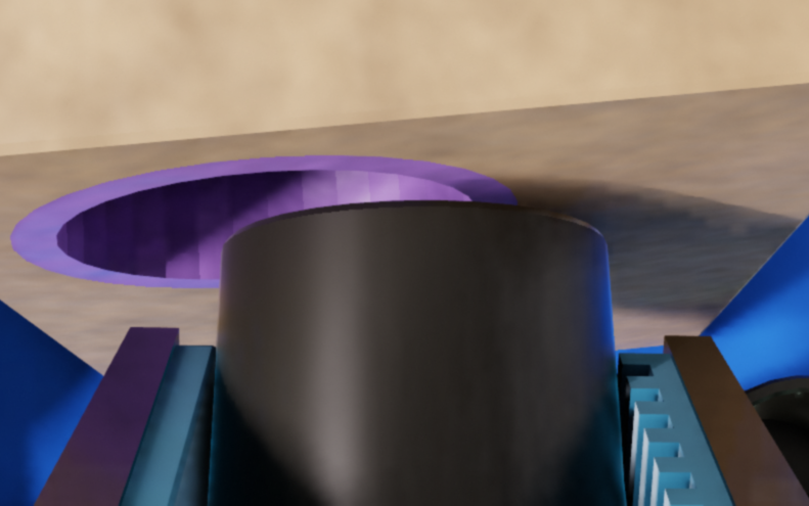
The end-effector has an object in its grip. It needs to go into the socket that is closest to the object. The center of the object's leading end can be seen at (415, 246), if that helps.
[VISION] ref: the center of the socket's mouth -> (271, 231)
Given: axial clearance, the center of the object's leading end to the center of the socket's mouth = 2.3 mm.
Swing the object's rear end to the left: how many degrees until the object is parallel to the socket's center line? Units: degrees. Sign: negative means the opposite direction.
-5
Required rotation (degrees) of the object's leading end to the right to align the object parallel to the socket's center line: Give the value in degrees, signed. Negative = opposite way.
-5
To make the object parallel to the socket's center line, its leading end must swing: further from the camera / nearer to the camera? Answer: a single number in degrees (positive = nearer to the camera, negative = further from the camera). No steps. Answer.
-1
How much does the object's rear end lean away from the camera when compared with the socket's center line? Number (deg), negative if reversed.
1
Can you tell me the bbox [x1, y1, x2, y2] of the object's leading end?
[220, 198, 606, 283]
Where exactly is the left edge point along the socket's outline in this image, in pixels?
(59, 249)
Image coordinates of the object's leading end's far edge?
(411, 283)
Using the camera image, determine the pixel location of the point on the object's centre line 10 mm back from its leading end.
(416, 377)
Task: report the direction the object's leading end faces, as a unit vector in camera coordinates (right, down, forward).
[-0.03, -0.95, 0.31]
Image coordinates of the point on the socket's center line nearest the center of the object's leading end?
(272, 259)
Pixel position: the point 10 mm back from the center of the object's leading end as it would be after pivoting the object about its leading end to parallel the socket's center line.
(427, 376)
